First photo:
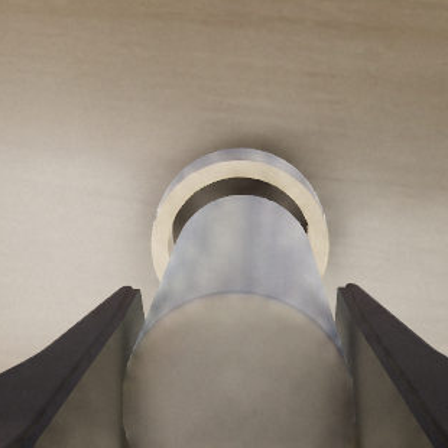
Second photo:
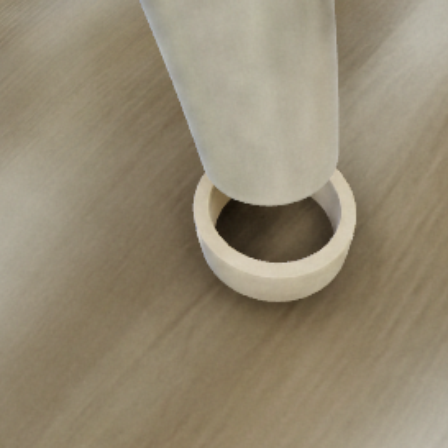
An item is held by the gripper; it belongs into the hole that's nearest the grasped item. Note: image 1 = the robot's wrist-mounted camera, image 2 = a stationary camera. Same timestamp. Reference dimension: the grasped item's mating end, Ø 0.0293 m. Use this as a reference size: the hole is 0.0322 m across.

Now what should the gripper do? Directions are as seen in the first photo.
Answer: Tilt the item's rear end 5 degrees to the far side, pivoting on its leading end. Shift the item 2 mm to the far side. Then slide it straight in.
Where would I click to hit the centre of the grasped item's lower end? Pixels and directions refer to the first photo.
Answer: (242, 263)
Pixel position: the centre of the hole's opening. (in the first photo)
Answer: (239, 246)
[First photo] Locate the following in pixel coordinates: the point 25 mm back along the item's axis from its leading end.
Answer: (242, 290)
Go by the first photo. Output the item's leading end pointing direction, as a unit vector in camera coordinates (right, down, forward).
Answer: [0.09, -0.11, 0.99]
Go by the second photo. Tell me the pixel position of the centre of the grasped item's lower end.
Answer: (269, 153)
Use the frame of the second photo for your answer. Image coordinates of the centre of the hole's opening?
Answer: (274, 203)
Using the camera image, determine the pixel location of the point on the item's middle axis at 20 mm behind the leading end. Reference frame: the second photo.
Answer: (258, 84)
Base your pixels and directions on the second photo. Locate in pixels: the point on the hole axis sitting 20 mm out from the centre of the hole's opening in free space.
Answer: (275, 151)
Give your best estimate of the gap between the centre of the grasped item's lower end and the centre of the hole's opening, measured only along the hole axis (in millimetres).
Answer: 18 mm
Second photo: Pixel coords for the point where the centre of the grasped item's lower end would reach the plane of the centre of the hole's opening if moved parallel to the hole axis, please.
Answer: (270, 198)
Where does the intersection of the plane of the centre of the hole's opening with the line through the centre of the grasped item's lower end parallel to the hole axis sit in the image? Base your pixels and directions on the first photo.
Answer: (242, 239)
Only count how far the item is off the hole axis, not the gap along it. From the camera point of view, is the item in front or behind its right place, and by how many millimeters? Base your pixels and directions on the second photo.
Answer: Behind, 1 mm
